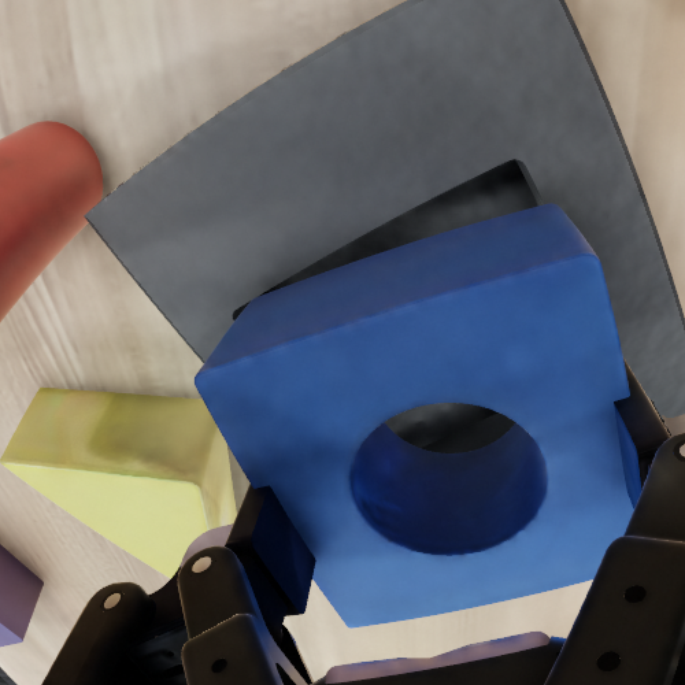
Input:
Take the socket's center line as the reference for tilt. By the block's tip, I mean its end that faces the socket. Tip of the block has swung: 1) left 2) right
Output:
2
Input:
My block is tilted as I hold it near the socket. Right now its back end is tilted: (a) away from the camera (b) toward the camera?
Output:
b
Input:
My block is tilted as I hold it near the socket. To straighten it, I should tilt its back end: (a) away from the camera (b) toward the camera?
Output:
a
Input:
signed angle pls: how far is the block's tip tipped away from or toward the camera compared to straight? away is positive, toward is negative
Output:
+7°
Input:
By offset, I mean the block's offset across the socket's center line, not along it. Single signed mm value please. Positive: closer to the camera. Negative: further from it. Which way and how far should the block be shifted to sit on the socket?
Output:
1.8
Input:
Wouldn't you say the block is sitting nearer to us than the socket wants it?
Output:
No
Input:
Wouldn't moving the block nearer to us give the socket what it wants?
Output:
Yes
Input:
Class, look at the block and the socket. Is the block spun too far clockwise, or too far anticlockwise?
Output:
clockwise
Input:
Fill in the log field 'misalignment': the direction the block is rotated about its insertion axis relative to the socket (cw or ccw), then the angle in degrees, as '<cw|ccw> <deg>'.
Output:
cw 9
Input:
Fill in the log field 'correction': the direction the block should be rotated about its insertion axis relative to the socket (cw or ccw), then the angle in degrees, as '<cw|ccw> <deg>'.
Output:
ccw 9
